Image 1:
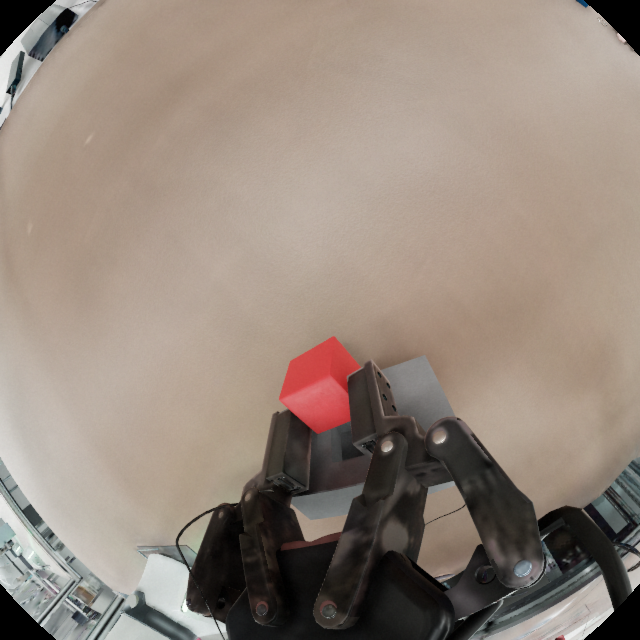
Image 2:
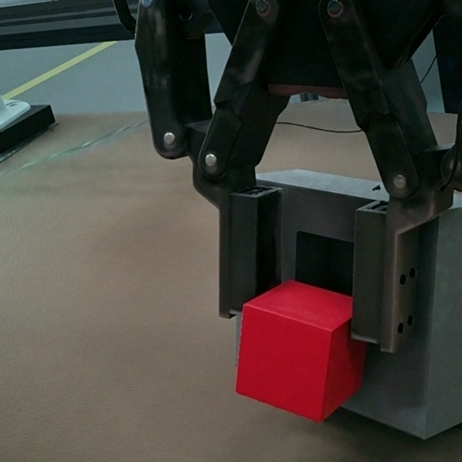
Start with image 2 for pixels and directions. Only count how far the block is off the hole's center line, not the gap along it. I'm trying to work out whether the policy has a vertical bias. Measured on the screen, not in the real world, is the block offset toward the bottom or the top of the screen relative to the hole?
Bottom
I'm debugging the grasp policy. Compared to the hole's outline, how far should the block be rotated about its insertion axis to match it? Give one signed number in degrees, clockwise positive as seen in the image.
-6.3°
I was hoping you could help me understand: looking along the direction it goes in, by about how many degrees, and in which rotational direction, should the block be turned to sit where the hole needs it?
6.3° counterclockwise
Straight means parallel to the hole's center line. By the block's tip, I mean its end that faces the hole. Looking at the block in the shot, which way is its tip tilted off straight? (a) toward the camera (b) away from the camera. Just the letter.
b
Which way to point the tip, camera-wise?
Toward the camera.
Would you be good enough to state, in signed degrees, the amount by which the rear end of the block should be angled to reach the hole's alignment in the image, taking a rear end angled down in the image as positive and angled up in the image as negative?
-8.9°
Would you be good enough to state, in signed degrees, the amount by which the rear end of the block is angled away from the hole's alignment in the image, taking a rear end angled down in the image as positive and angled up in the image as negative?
+8.9°
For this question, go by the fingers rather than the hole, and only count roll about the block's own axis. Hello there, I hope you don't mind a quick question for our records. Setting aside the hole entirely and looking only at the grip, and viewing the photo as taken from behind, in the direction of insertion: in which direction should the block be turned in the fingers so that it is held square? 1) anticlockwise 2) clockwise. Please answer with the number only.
1
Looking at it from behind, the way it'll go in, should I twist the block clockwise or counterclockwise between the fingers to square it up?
counterclockwise
